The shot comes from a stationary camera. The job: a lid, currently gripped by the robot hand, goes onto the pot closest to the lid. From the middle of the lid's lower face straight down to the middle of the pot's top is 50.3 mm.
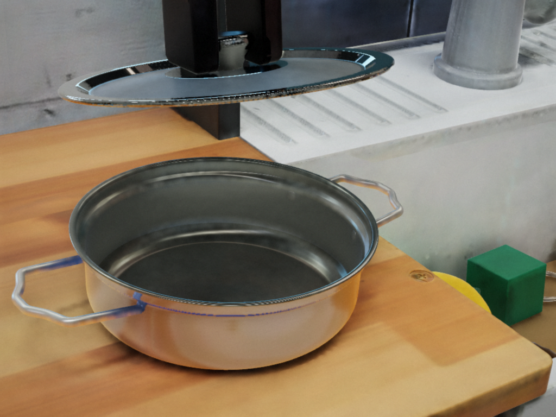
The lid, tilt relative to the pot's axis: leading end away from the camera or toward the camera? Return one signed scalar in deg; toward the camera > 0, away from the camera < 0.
12
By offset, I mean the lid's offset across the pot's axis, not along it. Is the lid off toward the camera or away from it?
toward
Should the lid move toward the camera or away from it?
away
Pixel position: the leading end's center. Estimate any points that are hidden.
[227, 81]
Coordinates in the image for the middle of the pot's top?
[225, 220]
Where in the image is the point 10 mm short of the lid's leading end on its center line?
[224, 47]
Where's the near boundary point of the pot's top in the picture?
[222, 306]
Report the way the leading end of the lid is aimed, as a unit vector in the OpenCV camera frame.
[0.08, 0.96, 0.27]
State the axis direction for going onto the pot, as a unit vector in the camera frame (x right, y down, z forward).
[-0.05, 0.89, 0.46]
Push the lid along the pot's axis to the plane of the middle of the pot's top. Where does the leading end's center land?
[222, 229]
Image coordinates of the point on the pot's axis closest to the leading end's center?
[230, 74]
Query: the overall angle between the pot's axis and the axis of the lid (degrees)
14 degrees
